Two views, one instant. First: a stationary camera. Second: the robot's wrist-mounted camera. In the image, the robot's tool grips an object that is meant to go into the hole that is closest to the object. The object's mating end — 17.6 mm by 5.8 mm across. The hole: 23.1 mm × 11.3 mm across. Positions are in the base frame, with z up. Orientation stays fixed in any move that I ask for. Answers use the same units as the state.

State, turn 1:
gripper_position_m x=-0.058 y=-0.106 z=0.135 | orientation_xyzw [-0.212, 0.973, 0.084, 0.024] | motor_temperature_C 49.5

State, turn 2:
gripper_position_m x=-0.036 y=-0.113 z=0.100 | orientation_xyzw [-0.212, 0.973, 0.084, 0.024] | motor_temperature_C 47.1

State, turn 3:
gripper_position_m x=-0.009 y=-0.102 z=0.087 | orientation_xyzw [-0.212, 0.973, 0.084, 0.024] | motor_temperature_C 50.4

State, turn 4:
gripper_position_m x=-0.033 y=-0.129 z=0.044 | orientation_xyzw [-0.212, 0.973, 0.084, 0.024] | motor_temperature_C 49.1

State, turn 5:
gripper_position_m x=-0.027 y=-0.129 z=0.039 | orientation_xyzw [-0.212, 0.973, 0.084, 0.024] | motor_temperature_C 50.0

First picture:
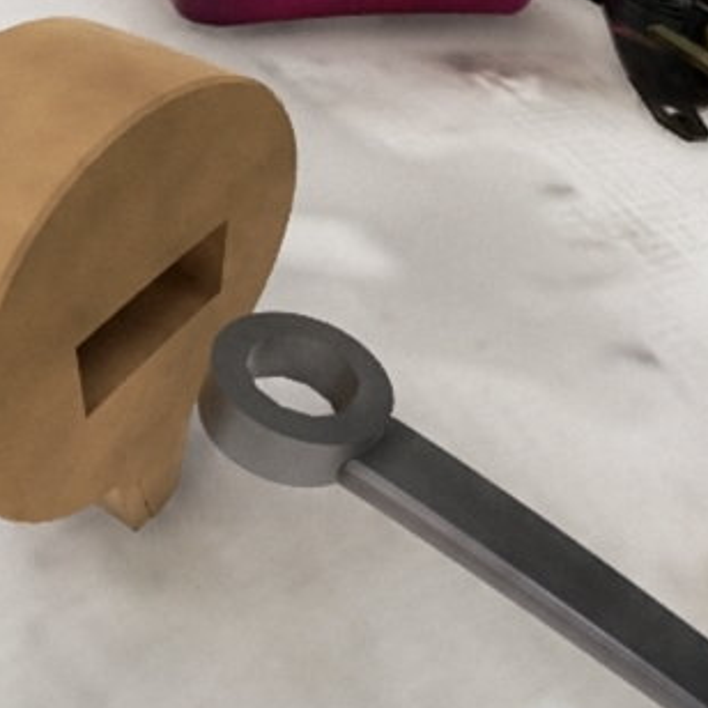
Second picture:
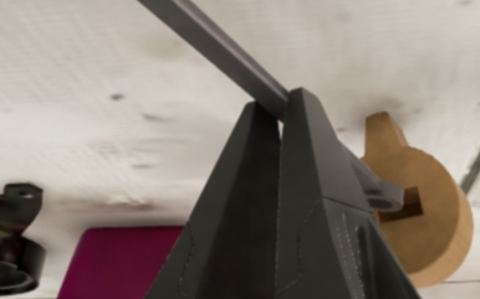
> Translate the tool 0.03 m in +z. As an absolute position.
x=-0.027 y=-0.129 z=0.069
